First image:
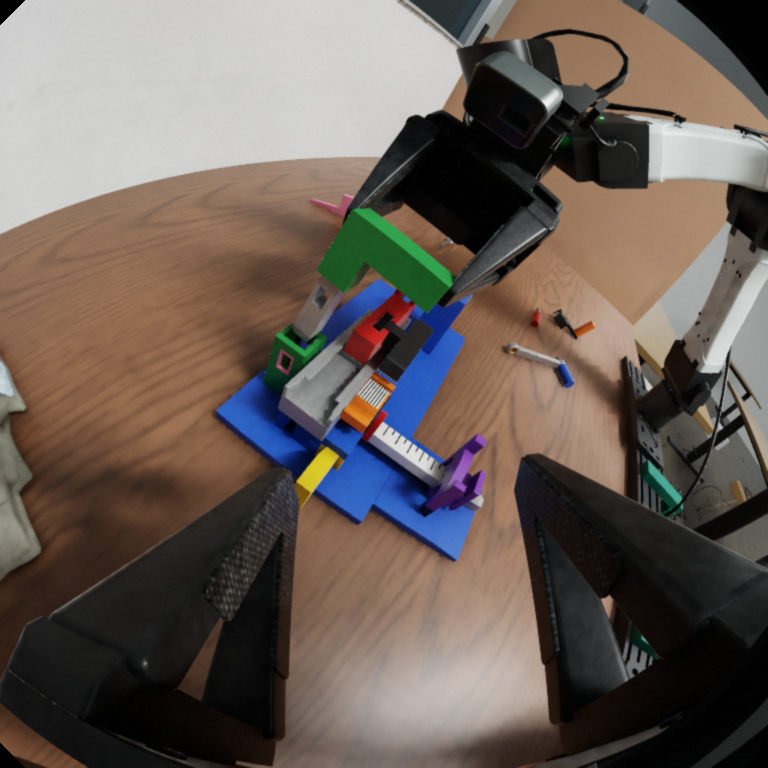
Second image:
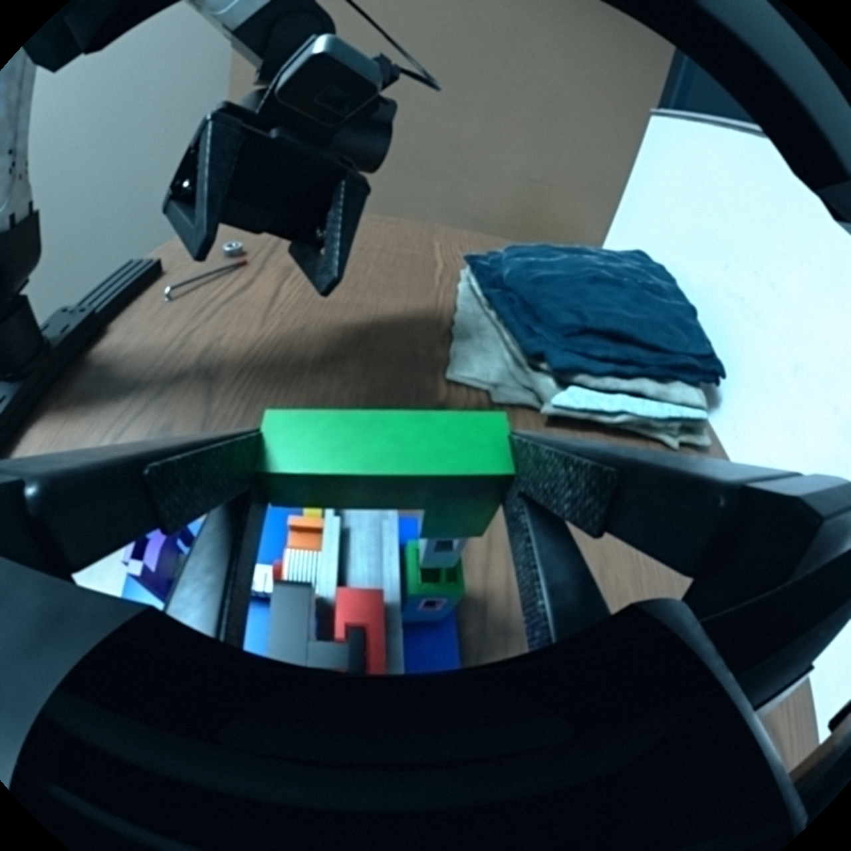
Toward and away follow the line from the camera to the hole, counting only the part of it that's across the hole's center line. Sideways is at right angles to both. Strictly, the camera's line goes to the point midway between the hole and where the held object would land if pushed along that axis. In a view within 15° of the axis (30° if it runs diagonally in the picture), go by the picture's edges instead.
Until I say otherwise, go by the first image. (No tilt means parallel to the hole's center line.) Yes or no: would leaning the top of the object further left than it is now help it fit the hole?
yes

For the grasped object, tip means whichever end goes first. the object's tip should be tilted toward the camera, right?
no

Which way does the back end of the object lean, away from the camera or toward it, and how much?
Away from the camera, 3 degrees.

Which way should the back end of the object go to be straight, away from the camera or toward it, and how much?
Toward the camera, 3 degrees.

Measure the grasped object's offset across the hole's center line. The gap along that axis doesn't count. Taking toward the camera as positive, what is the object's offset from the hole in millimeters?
3 mm

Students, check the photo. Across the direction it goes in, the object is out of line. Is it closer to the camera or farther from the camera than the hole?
Closer

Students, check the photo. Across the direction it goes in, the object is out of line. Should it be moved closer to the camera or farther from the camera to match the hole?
Farther
